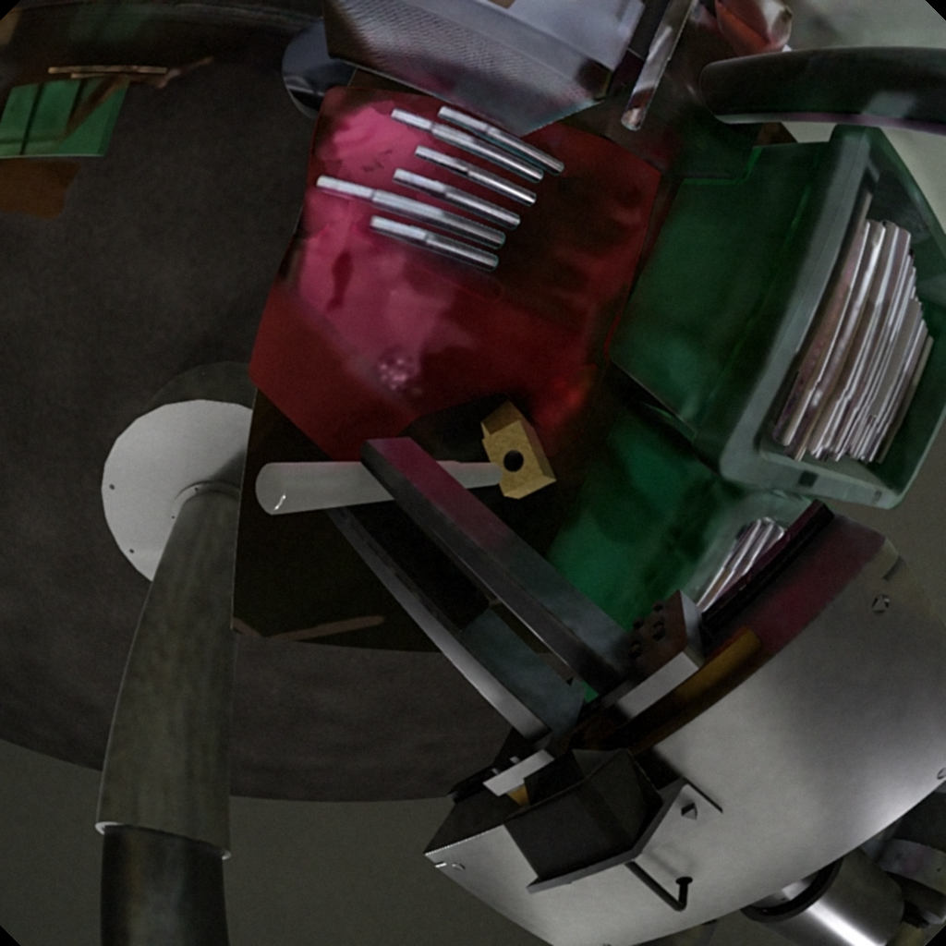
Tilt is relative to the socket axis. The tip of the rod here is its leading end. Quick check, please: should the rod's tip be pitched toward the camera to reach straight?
Yes
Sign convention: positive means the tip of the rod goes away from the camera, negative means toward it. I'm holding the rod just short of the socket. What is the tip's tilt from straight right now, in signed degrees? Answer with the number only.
3.0
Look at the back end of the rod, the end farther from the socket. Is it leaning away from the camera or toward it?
Toward it
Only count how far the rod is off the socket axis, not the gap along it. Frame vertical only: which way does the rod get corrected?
Toward the top
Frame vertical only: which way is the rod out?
Toward the bottom
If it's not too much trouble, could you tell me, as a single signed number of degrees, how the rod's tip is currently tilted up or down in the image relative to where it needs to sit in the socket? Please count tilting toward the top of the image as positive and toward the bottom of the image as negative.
+7.9°
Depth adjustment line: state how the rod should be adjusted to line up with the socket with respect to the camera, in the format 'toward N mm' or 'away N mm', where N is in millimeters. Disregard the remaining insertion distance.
away 4 mm
